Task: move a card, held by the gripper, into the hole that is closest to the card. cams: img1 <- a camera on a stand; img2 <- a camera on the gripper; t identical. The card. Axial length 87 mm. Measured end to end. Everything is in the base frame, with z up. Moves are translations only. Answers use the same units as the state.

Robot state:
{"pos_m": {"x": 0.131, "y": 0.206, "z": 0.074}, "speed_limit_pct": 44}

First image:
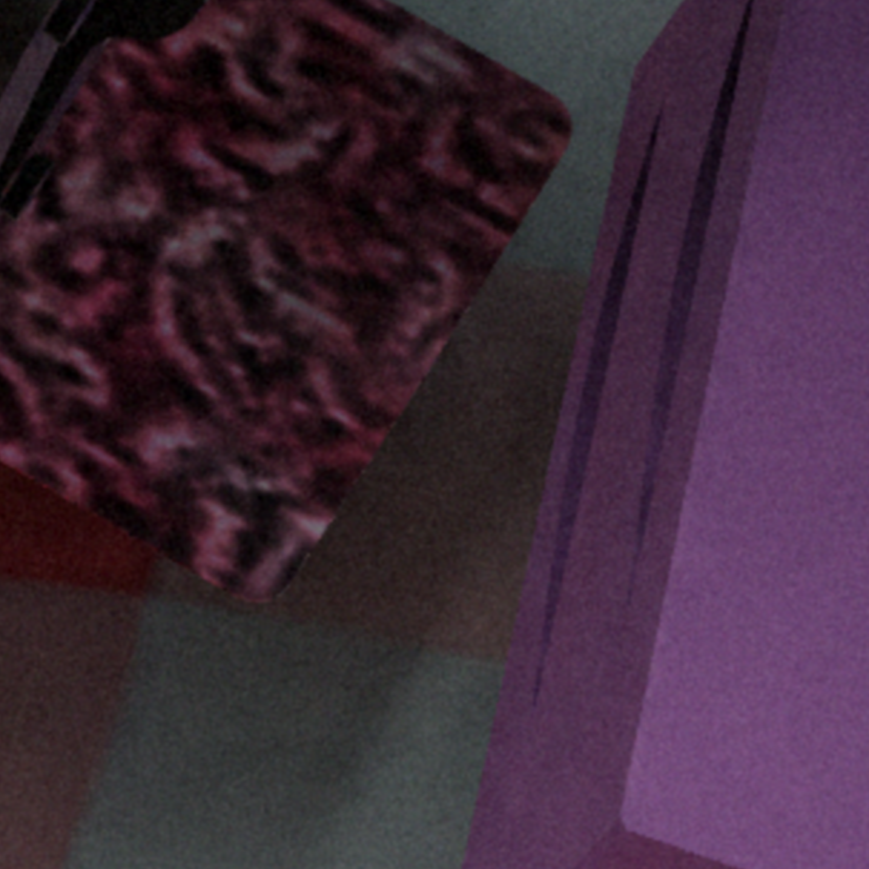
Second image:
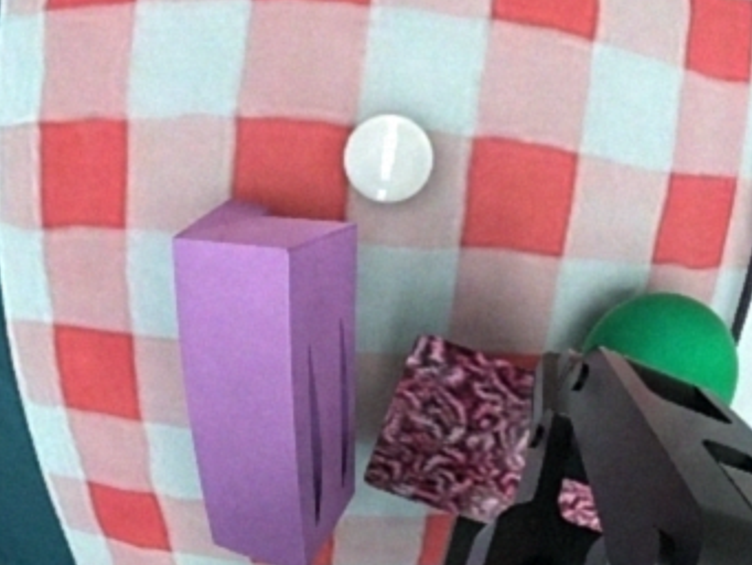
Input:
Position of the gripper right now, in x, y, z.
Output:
{"x": 0.131, "y": 0.206, "z": 0.074}
